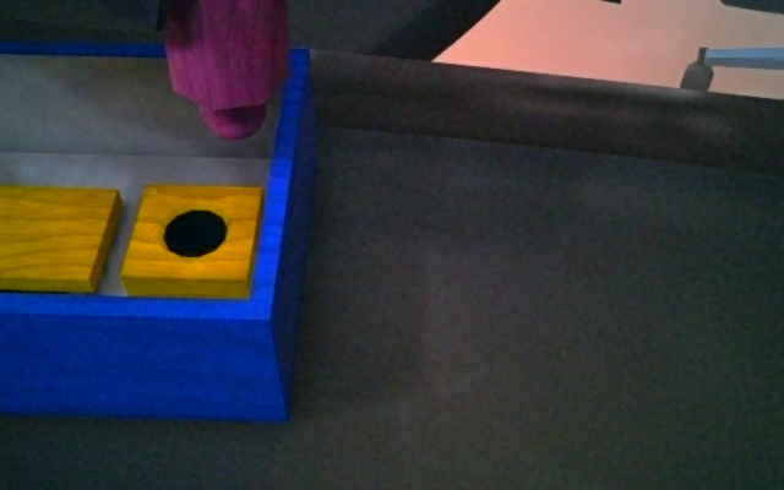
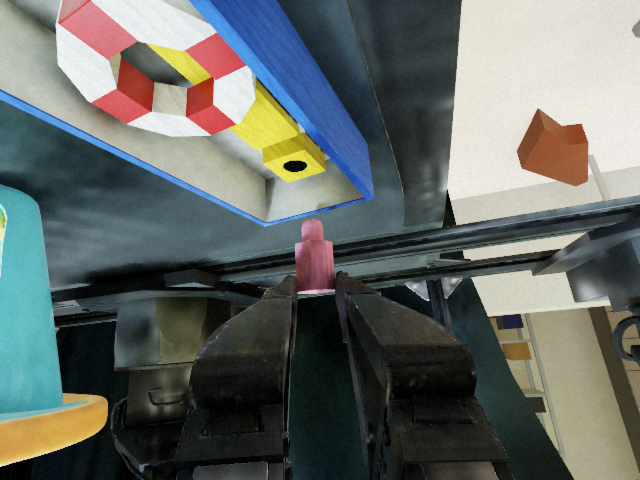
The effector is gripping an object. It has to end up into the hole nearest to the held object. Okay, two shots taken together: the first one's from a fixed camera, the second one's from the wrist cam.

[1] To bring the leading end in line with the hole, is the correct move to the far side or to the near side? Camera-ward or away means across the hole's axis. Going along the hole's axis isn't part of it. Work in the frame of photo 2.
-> Near side
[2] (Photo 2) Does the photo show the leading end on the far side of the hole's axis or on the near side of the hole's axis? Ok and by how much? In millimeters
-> Far side, 8.6 mm
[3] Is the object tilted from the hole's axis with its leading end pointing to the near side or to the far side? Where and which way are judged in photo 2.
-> Near side
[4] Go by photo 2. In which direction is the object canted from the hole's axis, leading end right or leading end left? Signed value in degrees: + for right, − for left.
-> 0
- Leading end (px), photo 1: (235, 123)
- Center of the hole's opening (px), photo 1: (194, 229)
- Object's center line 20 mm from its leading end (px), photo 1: (223, 20)
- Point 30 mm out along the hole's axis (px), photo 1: (161, 101)
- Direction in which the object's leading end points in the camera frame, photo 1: [-0.06, 0.61, 0.79]
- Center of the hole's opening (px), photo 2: (295, 167)
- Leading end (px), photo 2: (311, 221)
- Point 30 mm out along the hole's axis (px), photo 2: (298, 227)
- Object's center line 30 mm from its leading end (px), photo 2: (315, 285)
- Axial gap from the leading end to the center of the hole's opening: 24.4 mm
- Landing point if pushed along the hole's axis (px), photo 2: (308, 175)
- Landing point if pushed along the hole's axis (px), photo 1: (253, 224)
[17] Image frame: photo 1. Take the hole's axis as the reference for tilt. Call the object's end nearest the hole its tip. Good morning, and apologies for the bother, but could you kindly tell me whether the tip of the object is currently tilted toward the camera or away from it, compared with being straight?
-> Away
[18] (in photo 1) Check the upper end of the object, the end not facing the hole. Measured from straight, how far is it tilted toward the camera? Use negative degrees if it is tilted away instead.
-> 3°
